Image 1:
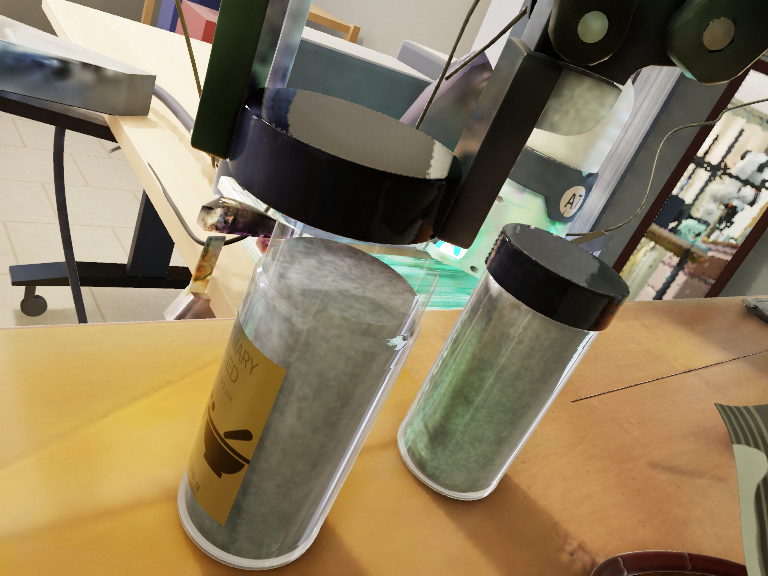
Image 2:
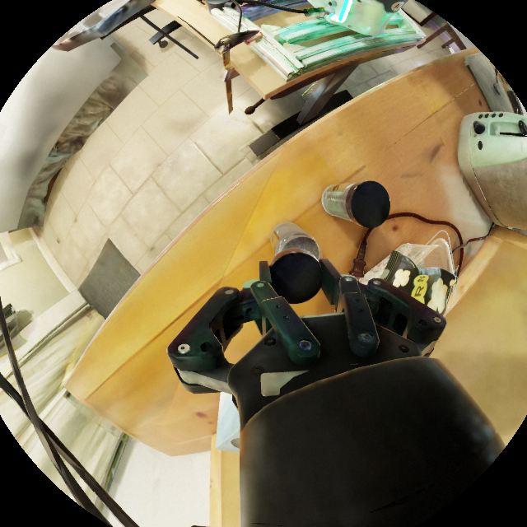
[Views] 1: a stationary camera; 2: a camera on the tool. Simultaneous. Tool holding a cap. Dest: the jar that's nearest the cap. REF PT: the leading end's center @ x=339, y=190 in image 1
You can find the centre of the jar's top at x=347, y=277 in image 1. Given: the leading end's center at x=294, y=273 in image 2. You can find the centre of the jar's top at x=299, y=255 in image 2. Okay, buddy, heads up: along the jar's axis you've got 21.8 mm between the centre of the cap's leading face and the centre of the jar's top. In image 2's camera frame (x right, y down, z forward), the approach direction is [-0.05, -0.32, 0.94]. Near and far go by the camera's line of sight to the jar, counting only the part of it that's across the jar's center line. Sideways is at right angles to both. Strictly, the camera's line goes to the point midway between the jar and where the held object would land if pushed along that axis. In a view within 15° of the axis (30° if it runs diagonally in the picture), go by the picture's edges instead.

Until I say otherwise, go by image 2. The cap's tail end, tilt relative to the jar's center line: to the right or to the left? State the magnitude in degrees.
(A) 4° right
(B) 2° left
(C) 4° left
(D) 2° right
C
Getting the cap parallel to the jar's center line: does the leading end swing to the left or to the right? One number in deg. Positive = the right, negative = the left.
-4
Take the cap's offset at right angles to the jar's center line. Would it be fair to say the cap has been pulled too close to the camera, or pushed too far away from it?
pushed
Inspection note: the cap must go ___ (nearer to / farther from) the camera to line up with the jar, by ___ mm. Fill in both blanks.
Nearer to, 2.4 mm
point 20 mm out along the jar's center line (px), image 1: x=379, y=201
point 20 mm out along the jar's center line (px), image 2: x=304, y=262
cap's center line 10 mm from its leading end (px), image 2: x=295, y=278
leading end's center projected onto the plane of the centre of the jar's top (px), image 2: x=289, y=264
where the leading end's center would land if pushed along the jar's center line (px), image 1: x=304, y=278
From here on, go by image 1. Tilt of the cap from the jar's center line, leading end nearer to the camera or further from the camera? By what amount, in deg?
further, 2°
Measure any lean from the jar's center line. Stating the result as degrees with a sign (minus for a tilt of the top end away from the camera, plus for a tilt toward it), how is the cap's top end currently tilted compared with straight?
+2°
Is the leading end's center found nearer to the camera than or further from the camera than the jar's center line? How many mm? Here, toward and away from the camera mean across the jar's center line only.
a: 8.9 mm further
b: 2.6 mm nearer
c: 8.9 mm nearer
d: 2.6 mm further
c
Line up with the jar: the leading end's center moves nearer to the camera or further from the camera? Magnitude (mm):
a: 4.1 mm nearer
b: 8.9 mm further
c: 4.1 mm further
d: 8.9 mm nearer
b
